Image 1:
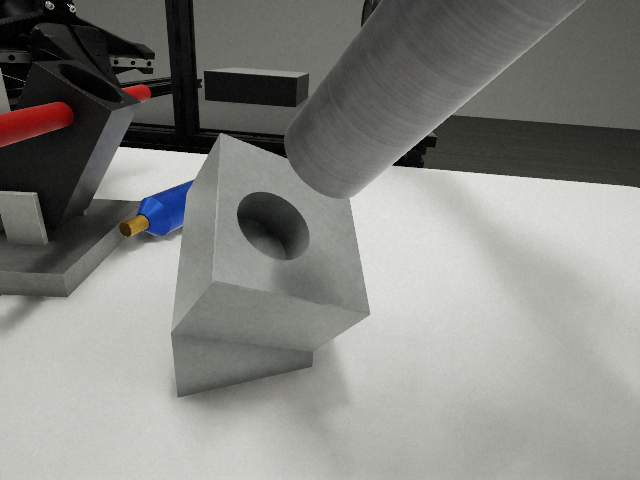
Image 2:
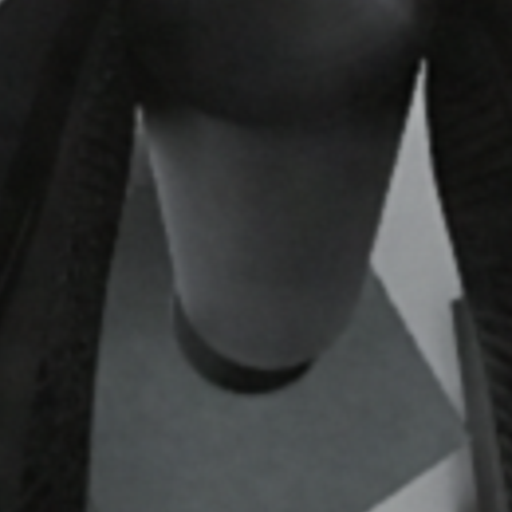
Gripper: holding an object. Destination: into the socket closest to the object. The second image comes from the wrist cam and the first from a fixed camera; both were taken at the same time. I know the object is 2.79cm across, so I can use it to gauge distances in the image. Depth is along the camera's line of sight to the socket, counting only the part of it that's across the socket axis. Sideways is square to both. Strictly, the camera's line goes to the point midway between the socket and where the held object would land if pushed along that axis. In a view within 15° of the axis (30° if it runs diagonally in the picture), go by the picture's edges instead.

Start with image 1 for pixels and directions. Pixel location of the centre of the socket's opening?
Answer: (275, 224)
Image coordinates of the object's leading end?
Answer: (324, 159)
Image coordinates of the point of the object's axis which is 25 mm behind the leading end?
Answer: (377, 103)
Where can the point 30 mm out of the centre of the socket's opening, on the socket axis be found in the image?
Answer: (321, 171)
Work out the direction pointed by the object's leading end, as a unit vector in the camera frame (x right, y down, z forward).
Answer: [-0.51, 0.41, 0.76]
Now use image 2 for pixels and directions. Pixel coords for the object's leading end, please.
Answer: (270, 270)
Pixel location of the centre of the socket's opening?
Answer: (252, 303)
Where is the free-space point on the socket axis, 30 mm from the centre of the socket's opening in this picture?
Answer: (258, 288)
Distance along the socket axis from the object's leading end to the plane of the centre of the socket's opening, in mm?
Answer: 35.3 mm
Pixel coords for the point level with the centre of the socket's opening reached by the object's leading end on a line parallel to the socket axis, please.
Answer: (262, 291)
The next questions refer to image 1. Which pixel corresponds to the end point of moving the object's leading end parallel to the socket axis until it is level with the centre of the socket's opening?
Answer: (269, 225)
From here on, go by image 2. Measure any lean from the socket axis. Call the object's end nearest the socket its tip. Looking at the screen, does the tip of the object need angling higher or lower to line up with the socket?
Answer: Higher
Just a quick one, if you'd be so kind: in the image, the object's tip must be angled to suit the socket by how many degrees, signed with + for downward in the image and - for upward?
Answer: -9°
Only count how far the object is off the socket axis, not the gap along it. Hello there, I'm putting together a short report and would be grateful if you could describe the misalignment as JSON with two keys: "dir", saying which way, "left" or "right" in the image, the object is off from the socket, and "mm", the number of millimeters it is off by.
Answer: {"dir": "right", "mm": 1.6}
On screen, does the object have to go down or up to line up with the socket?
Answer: Down
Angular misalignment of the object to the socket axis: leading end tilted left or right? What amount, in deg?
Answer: 2° right
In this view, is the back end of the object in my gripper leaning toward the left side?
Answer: Yes
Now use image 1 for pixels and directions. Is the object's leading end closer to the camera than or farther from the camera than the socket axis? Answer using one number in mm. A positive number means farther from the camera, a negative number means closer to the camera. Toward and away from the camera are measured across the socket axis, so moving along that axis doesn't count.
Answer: -2.1
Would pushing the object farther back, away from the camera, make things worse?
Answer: No
